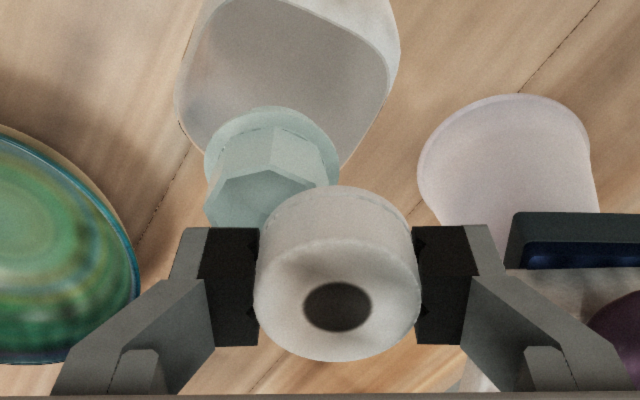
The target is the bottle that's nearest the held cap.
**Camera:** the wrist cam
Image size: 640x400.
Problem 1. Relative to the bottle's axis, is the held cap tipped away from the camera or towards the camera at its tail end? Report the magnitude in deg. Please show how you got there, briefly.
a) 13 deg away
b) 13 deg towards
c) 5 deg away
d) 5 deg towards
If it were straight, the held cap would be seen about 44° from end-on
It's seen about 39° from end-on
Its tail end leans 44 - 39 = 5° towards the camera, so its leading end points away from the camera
Final answer: d
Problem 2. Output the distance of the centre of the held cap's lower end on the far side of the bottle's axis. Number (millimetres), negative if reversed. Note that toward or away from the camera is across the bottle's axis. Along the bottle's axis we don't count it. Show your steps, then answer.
Leading end at (335, 247), bottle at (266, 214)
Gap along the axis ≈ 4.4 mm
Pushed straight on, it lands at (335, 233)
Its miss has a component of 14.8 px away from the camera
Scale that way ≈ 3.56 px/mm
Offset = 14.8 / 3.56 = 4.2 mm
Final answer: 4.2
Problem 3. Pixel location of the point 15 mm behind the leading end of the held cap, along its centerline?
(337, 298)
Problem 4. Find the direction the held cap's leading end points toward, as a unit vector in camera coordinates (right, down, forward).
[0.00, -0.57, 0.82]
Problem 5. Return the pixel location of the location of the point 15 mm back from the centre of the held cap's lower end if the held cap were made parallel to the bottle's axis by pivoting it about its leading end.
(335, 303)
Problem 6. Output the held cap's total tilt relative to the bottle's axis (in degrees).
4 deg
